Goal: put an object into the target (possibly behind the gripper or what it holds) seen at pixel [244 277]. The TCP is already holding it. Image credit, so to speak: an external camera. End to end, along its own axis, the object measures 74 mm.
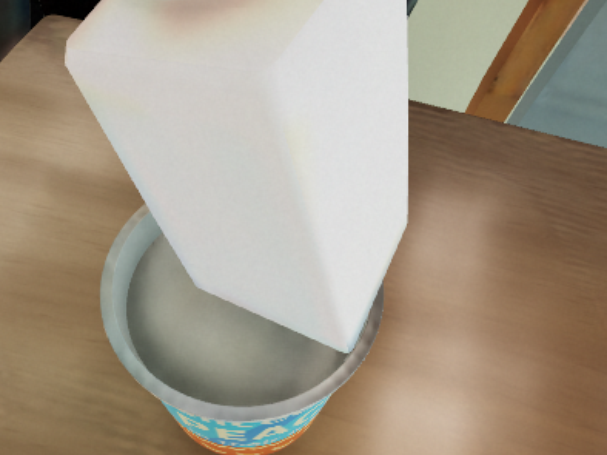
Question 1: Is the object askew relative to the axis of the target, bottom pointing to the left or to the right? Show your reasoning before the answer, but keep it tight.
Bottom at (301, 255)
50 mm back along its center line: (244, 41)
If it were straight, that would be at (349, 27)
The difference has a component of 103.0 px to the left
At about 8.52 px/mm, that's 103.0 / 8.52 = 12.1 mm
Its upper end leans asin(12.1 / 50) = 14° that way, so its bottom points to the right
Final answer: Right
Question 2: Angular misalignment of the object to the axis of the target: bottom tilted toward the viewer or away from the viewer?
Away
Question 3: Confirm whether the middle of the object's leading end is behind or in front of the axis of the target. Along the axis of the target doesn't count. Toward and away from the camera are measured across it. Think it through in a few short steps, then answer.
Bottom at (301, 255), target at (244, 277)
Gap along the axis ≈ 10.1 mm
Pushed straight in, it lands at (297, 277)
Its miss has a component of 4.6 px away from the viewer
Scale that way ≈ 3.67 px/mm
Offset = 4.6 / 3.67 = 1.3 mm
Final answer: Behind
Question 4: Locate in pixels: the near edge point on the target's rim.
(227, 406)
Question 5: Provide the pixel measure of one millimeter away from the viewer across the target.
3.7
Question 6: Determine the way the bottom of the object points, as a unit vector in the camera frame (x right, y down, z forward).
[0.21, 0.43, 0.88]
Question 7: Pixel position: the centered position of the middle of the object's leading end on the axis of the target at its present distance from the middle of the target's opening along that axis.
(243, 254)
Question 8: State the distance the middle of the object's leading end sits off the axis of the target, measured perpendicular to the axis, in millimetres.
12.6
